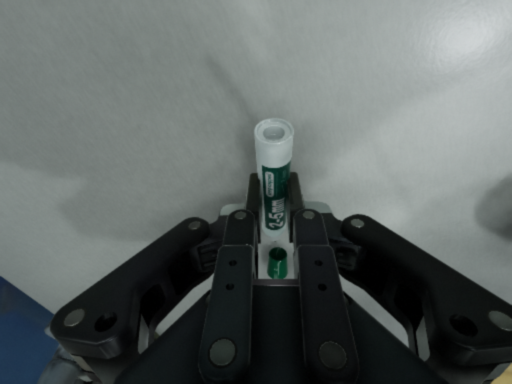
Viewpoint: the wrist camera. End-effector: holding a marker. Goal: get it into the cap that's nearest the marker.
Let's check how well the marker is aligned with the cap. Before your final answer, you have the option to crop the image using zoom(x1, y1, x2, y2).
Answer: zoom(230, 200, 330, 300)
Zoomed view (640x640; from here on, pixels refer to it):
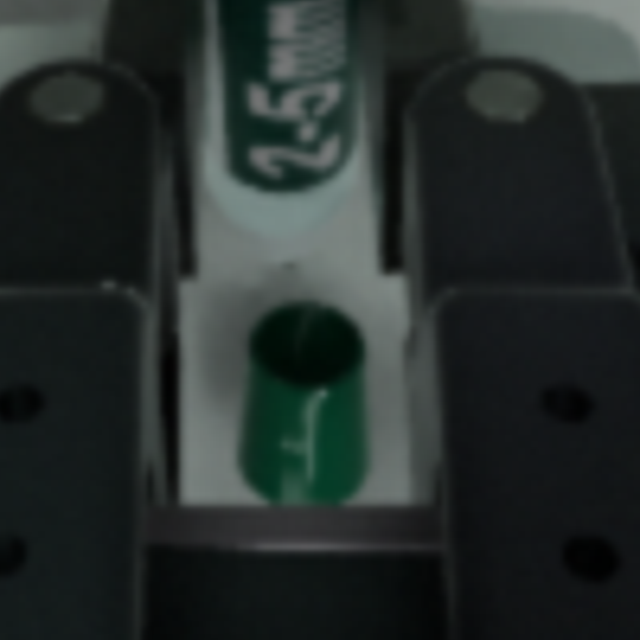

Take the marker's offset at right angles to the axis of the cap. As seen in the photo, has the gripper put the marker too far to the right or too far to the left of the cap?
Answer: It has put it too far to the left.

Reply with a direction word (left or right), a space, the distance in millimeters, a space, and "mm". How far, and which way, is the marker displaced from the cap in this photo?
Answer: left 3 mm

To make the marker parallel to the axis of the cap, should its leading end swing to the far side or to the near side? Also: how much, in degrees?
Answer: near side, 18°

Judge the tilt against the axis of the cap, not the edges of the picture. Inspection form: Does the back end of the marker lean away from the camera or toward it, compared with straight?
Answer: The back end leans 18° toward the camera.
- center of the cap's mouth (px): [307, 345]
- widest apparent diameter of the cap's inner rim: 102 px
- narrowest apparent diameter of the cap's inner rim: 79 px
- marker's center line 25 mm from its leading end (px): [288, 155]
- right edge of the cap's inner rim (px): [358, 347]
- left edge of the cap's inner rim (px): [255, 342]
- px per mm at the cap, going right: 7.6
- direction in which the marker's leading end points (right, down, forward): [0.06, 0.59, 0.81]
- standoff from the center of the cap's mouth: 17 mm
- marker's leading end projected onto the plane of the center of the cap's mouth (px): [286, 345]
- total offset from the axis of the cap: 3 mm
